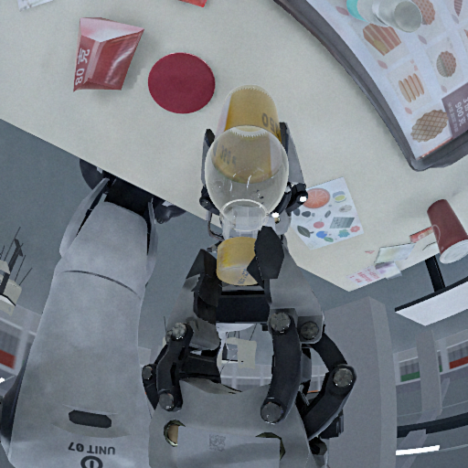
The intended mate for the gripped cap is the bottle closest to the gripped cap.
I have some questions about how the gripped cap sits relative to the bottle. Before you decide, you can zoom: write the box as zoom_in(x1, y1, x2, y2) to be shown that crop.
zoom_in(180, 200, 280, 300)
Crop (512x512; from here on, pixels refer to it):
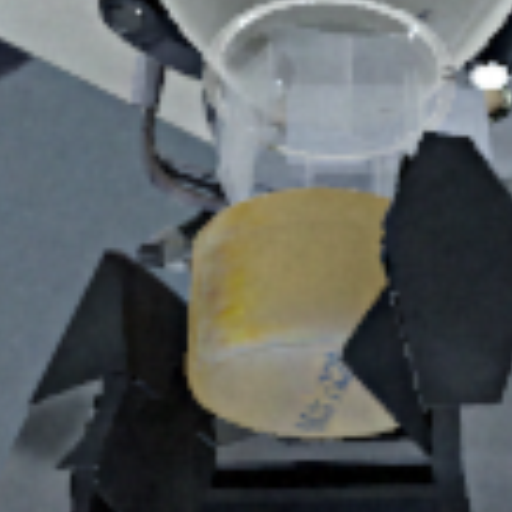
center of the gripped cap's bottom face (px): (321,255)
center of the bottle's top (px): (323,194)
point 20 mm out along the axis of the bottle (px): (316,354)
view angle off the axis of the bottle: 56°
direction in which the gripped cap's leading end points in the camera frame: [0.03, -0.83, 0.55]
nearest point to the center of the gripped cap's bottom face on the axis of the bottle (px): (321,235)
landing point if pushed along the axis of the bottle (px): (323,214)
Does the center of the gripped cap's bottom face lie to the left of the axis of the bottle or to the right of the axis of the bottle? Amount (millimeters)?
0 mm
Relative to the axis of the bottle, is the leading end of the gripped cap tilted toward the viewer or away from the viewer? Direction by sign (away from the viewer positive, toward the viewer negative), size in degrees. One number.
-1
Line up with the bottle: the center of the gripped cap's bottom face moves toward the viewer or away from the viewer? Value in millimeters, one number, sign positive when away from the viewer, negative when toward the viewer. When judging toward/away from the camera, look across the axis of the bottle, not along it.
-4
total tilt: 2°
